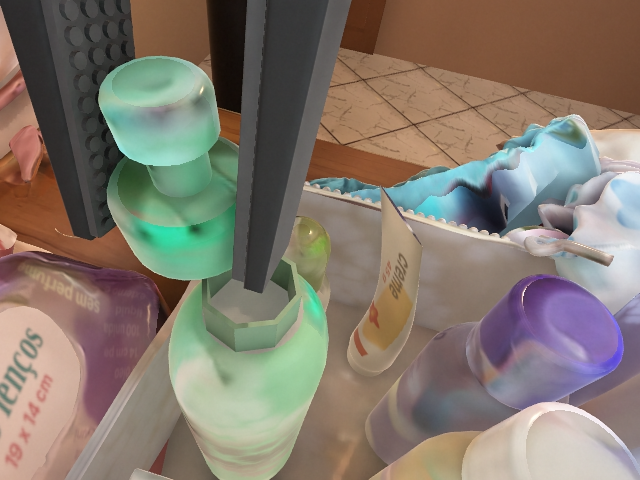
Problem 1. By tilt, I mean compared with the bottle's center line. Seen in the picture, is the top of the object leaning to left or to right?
left
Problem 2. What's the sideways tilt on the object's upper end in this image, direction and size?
Left, 4°
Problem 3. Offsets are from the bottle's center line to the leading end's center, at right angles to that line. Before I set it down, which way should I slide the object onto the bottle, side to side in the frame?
Right
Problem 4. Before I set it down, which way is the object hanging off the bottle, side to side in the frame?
Left
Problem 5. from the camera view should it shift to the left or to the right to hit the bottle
to the right
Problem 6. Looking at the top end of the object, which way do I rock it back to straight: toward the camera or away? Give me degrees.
Away from the camera, 5°
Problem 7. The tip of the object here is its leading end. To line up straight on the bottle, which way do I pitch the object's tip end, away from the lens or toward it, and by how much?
Toward the lens, 5°
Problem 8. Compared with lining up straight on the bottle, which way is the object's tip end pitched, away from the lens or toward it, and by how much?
Away from the lens, 5°
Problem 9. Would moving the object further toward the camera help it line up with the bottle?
Yes
